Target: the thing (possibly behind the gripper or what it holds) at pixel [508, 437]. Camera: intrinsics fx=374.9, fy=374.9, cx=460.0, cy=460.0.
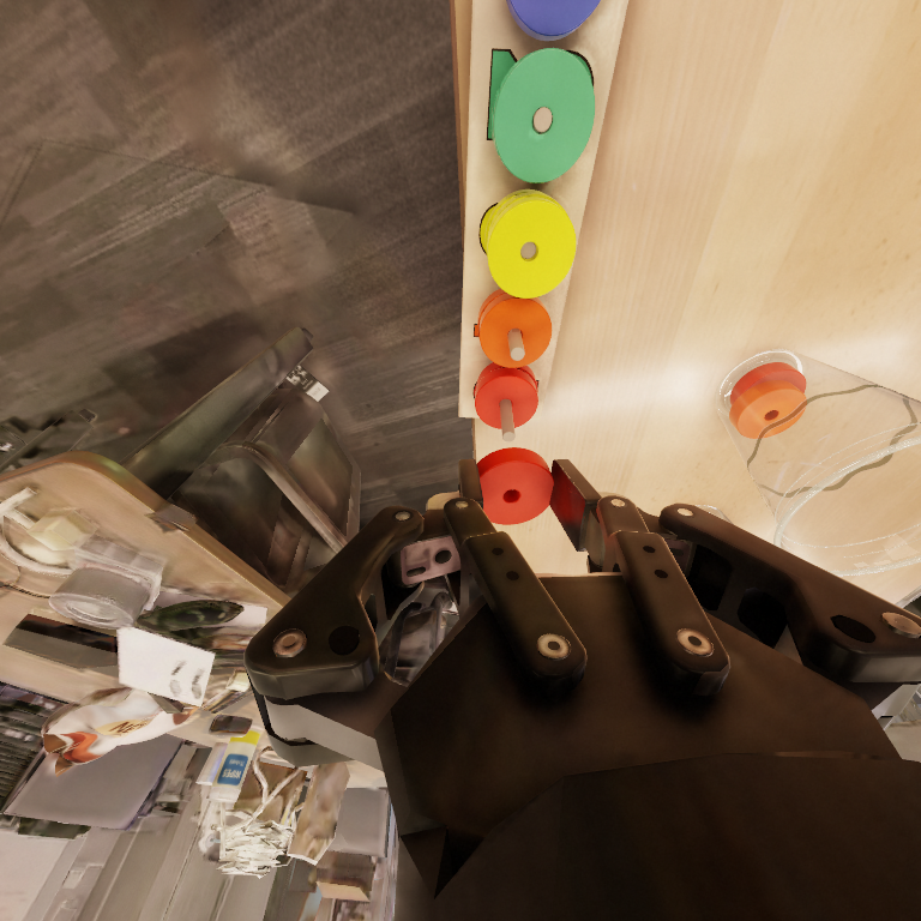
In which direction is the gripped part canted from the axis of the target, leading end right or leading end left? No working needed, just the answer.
left
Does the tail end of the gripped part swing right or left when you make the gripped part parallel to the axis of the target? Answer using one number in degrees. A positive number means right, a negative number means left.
-6
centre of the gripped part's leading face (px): (509, 480)
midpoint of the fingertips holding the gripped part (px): (511, 478)
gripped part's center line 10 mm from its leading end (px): (513, 495)
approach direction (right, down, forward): [0.03, -0.66, 0.75]
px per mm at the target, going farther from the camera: 1.5
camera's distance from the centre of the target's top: 19.7 cm
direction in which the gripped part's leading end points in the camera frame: [-0.06, -0.59, 0.81]
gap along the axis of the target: 32.8 mm
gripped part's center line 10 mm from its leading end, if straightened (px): (510, 496)
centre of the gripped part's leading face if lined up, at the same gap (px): (513, 481)
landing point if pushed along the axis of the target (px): (504, 436)
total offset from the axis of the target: 2.3 mm
